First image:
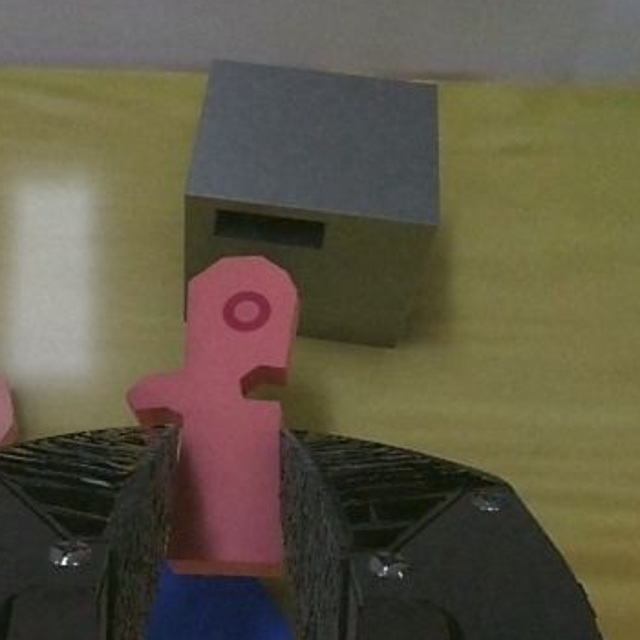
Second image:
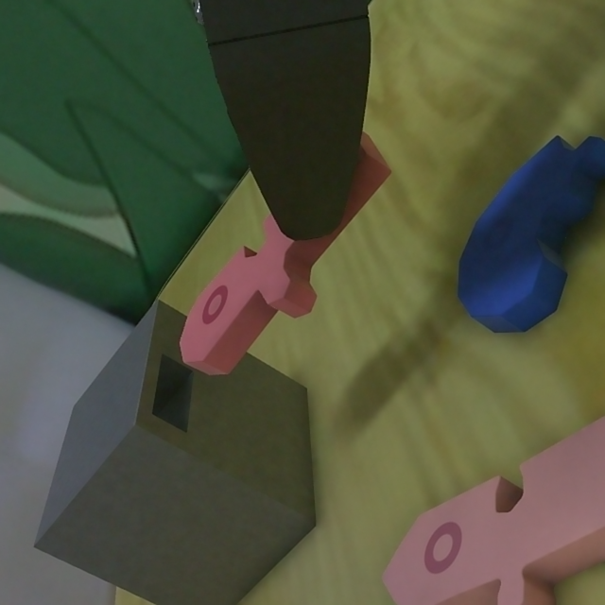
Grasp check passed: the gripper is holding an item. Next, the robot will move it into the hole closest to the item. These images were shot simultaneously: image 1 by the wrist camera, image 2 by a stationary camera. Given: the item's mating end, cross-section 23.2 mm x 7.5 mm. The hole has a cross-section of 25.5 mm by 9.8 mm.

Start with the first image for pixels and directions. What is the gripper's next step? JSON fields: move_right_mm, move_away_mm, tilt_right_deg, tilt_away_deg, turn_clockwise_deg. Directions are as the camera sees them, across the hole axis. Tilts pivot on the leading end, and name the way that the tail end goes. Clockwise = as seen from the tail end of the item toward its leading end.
{"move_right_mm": 4.1, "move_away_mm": 2.8, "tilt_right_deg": -3, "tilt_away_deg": 0, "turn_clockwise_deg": 9}
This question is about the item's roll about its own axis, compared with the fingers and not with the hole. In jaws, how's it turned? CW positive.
-8.1°
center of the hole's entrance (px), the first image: x=269, y=229
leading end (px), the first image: x=245, y=265
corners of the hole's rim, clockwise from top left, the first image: x=214, y=208, x=327, y=222, x=321, y=249, x=213, y=235
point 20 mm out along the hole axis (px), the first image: x=259, y=300
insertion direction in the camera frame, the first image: [0.13, -0.78, 0.61]
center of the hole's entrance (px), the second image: x=174, y=391
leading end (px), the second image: x=193, y=358
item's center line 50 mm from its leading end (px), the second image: x=323, y=199
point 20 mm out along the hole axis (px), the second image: x=220, y=336
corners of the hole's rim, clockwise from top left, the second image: x=161, y=353, x=193, y=371, x=187, y=433, x=151, y=414
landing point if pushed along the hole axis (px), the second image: x=162, y=395
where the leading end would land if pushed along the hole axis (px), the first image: x=252, y=219
